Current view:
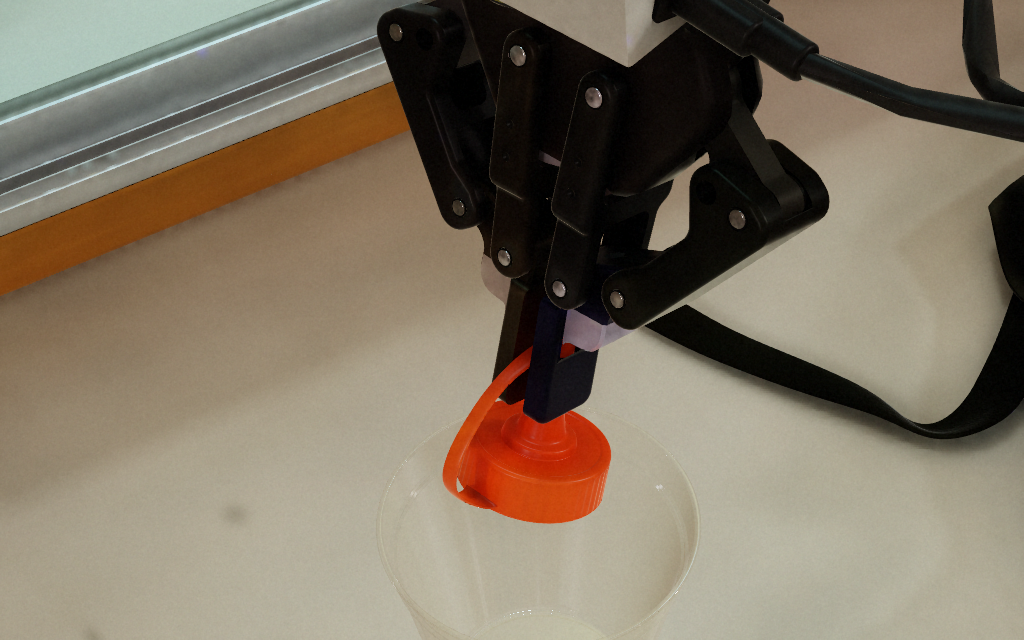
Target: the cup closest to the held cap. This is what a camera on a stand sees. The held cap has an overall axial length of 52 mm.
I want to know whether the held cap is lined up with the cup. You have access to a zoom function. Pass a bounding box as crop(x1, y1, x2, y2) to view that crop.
crop(240, 110, 770, 640)
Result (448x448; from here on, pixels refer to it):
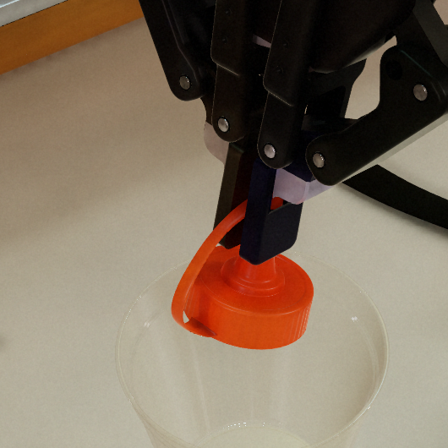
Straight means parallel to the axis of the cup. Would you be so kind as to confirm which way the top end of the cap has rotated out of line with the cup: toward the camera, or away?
Away
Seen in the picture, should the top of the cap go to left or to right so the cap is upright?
left
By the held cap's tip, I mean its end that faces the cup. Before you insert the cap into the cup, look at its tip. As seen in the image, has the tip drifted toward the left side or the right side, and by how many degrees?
The left side, 12 degrees
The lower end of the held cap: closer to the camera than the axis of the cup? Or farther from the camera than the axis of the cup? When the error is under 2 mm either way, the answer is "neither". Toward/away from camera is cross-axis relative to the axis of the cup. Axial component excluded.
closer
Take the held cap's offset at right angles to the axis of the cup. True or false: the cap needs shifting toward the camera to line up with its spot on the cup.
False
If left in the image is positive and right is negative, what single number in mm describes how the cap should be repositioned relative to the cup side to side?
-3.0 mm
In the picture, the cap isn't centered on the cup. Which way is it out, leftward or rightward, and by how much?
Leftward, 3.0 mm
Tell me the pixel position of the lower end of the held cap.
(242, 312)
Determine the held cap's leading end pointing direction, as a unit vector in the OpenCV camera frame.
[-0.18, 0.85, 0.49]
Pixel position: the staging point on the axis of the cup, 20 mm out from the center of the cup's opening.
(251, 308)
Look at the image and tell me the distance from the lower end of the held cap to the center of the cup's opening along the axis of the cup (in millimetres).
23.3
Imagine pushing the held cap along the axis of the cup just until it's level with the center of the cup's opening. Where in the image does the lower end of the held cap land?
(243, 357)
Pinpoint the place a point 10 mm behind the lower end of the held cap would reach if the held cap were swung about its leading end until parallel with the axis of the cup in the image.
(242, 292)
